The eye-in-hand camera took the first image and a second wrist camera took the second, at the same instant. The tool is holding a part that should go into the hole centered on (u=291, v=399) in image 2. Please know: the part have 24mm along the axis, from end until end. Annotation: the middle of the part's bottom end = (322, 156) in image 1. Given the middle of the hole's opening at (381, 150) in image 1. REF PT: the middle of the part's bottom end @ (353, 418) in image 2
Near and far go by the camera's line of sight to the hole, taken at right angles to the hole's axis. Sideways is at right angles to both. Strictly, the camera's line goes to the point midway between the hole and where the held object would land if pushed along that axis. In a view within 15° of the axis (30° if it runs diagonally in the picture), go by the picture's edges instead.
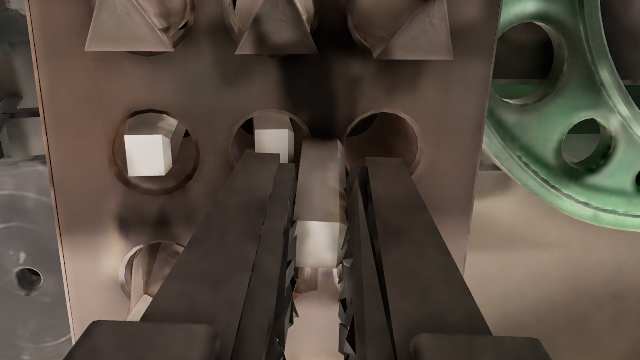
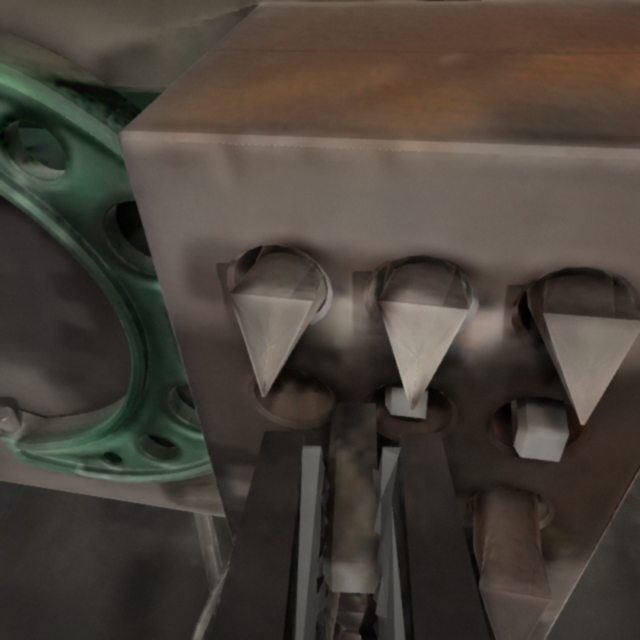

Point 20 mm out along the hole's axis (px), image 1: (420, 200)
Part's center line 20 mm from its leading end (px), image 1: (319, 228)
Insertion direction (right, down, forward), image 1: [-0.13, -0.34, 0.93]
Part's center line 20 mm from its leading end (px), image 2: (351, 547)
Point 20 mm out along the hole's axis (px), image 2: (252, 526)
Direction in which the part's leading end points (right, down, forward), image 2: [0.06, -0.57, 0.82]
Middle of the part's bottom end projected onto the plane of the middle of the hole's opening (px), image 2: (355, 407)
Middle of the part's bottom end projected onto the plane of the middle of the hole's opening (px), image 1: (321, 152)

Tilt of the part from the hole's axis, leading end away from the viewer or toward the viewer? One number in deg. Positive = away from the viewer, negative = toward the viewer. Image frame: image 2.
8

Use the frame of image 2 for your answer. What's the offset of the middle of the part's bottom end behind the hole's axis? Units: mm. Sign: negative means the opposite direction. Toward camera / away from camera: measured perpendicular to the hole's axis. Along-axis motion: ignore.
-2.1

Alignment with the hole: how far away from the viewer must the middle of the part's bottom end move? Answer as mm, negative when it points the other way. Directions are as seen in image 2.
2.1

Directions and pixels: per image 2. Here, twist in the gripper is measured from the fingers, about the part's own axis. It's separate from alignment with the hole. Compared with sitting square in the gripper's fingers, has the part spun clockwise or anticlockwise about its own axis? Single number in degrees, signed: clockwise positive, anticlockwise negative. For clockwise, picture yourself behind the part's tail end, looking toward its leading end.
1

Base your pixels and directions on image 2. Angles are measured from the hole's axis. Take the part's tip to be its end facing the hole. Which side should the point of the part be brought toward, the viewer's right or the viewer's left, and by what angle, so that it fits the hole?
The viewer's right, 7°

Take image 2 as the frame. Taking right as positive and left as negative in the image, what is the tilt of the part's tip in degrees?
-7°

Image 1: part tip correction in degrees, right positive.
-11
